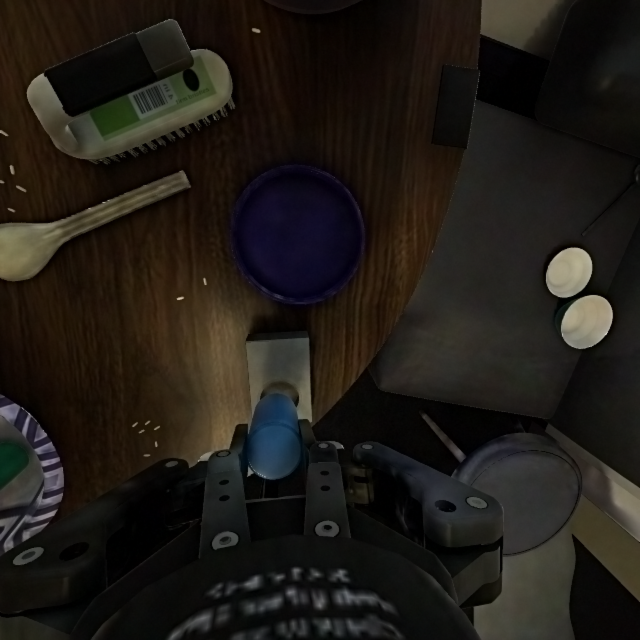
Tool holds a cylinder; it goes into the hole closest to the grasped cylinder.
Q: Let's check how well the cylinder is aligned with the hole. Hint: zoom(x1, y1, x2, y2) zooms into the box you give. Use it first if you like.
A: zoom(200, 330, 380, 510)
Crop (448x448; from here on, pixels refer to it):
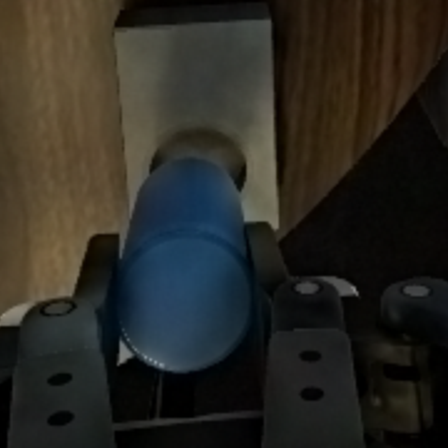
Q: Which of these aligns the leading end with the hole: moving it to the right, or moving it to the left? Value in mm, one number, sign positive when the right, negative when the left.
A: 2.6
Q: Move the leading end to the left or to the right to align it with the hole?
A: Right
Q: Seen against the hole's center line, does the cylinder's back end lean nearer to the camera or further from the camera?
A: Nearer
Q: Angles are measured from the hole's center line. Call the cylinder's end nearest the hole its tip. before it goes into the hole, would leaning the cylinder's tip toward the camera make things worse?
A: no
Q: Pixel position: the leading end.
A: [188, 208]
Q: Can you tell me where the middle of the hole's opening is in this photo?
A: [198, 172]
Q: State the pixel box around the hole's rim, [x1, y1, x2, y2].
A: [149, 127, 246, 215]
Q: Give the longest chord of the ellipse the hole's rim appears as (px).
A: 97
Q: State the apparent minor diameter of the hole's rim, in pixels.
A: 87
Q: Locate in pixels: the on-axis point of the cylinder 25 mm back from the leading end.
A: [187, 241]
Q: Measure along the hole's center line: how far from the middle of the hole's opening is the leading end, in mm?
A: 25.7 mm
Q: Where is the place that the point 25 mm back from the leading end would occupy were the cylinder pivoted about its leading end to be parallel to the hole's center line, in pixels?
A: [185, 261]
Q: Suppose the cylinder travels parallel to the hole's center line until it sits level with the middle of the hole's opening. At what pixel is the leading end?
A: [190, 165]
